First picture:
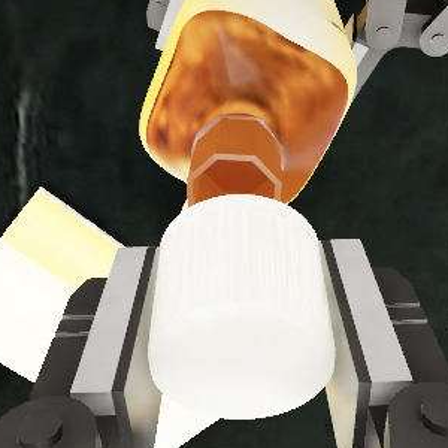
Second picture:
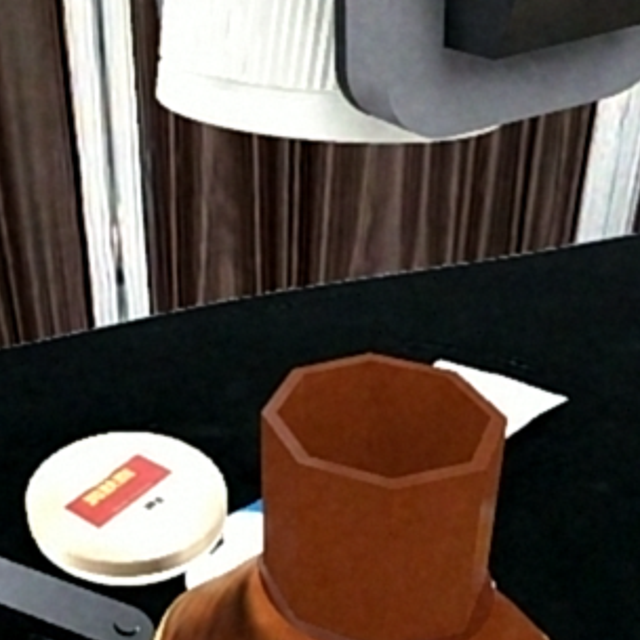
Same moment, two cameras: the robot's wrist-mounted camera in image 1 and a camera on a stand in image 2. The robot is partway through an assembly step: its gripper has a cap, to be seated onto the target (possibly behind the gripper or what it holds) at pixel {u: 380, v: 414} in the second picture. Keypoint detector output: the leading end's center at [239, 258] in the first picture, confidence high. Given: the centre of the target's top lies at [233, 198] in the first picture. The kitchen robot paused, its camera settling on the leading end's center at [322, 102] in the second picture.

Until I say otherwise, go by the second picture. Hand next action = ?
Tilt the cap's tail end 7° left and 8° to the near side, pivoting on its leading end. Shift the cap 6 mm right. Then guide it straight on.
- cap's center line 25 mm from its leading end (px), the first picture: [241, 369]
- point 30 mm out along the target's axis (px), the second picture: [396, 139]
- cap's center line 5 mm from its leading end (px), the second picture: [330, 45]
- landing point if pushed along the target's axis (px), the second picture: [315, 410]
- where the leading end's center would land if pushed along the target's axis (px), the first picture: [246, 176]
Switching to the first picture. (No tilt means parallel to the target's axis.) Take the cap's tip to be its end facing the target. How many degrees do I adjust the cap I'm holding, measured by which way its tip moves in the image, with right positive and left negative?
4°
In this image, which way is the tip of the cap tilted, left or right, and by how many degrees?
Left, 4 degrees
